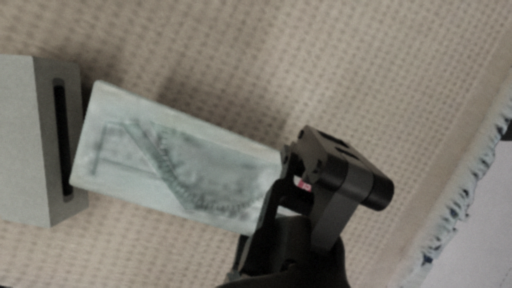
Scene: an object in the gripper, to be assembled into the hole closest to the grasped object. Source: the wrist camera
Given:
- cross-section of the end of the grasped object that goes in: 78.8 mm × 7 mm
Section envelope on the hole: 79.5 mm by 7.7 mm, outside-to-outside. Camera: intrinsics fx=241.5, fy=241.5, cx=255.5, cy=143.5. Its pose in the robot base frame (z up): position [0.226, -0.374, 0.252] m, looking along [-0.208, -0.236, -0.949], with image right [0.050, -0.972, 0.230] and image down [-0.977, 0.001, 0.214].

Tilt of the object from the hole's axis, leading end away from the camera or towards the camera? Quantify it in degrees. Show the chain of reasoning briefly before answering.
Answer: If it were straight, the object would be seen about 45° from end-on
It's seen about 68° from end-on
Its rear end leans 68 - 45 = 23° away from the camera, so its leading end points towards the camera
Answer: towards, 23 degrees
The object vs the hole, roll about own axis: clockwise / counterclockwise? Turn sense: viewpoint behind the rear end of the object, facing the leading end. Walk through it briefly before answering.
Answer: Across its leading end, its midline runs from (69, 182) to (96, 79)
Matched to the hole, that would run from (67, 184) to (98, 78)
So it's rolled about 4° counterclockwise
Answer: counterclockwise
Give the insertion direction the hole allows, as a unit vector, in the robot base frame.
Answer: [0.02, 0.92, -0.39]
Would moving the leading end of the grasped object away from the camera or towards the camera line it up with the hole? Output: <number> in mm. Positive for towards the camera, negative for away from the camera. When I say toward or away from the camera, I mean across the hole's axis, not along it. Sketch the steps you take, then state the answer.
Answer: Leading end at (82, 134), hole at (63, 143)
Gap along the axis ≈ 19.7 mm
Pushed straight in, it lands at (56, 131)
Its miss has a component of 9.0 px towards the camera
Scale that way ≈ 1.37 px/mm
Offset = 9.0 / 1.37 = 6.6 mm
Answer: -6.6
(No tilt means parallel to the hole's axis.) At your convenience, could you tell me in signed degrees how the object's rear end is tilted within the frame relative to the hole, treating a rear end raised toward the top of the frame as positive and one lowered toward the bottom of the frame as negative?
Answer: -14°
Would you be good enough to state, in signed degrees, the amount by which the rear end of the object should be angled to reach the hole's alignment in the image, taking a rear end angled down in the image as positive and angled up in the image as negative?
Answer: -14°
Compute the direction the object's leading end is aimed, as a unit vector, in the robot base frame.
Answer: [0.35, 0.93, -0.08]
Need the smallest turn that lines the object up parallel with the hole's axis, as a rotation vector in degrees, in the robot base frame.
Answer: [-17, 8, 18]
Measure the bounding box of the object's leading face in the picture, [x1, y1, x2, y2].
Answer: [66, 78, 98, 184]
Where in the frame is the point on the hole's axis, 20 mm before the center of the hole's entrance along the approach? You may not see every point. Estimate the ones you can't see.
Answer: (88, 146)
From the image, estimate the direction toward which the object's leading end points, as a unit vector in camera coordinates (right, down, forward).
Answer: [-0.91, -0.36, -0.22]
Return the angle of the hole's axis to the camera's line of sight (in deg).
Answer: 43 degrees
